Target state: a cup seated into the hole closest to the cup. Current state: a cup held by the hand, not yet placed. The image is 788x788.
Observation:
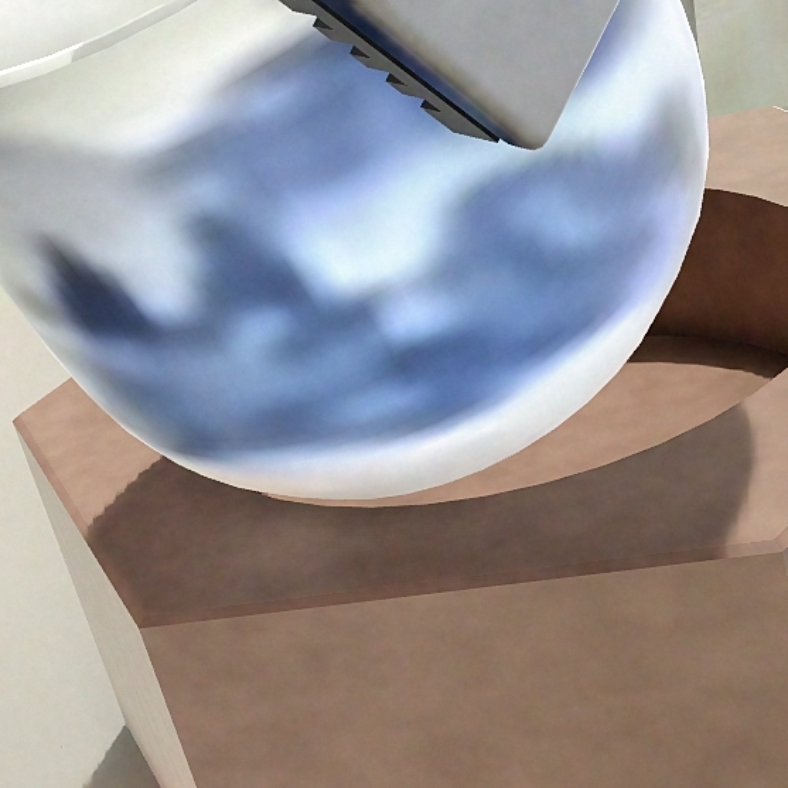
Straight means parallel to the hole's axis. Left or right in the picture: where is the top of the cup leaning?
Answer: Left
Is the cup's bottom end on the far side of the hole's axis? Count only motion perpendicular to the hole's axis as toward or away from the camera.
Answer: No
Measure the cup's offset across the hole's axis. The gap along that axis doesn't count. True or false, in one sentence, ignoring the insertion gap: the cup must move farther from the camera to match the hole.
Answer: True, it must move farther from the camera.
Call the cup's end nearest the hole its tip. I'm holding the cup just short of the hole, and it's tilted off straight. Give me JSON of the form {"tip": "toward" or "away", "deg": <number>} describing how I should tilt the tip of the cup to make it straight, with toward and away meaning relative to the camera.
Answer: {"tip": "toward", "deg": 15}
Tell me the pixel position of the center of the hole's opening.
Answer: (492, 332)
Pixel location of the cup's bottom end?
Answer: (439, 328)
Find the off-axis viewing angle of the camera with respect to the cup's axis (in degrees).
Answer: 52
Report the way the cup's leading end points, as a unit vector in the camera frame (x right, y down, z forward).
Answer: [0.55, 0.63, 0.55]
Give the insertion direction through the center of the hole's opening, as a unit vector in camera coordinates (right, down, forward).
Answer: [0.35, 0.84, 0.41]
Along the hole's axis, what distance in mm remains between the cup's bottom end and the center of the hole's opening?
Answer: 8.1 mm
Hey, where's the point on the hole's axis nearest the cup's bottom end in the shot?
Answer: (472, 257)
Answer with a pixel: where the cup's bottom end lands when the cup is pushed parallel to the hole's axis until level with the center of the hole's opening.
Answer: (460, 405)
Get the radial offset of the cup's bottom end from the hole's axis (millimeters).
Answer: 14.2
